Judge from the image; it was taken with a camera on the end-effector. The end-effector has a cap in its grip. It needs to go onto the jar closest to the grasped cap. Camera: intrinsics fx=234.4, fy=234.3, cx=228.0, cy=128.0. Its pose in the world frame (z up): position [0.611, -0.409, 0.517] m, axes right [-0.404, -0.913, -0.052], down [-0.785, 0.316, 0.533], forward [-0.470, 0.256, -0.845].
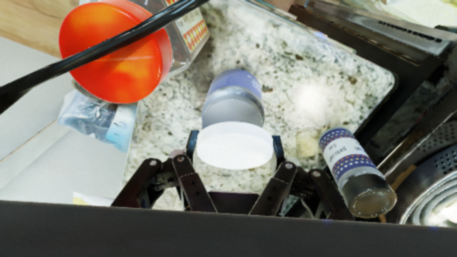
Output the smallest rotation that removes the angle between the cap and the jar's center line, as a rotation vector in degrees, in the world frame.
[11, 22, 0]
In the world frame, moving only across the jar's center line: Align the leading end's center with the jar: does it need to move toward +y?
Yes
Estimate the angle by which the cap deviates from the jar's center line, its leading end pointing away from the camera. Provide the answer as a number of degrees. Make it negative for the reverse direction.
-24.8
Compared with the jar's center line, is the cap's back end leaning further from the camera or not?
Yes
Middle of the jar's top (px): [231, 126]
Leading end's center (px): [234, 142]
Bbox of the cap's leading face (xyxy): [197, 121, 273, 159]
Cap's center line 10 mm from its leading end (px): [234, 153]
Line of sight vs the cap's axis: 60.5°
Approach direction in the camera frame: [0.05, -0.53, 0.84]
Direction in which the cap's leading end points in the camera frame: [0.06, -0.84, 0.54]
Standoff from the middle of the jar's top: 25 mm
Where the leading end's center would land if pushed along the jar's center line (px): [235, 127]
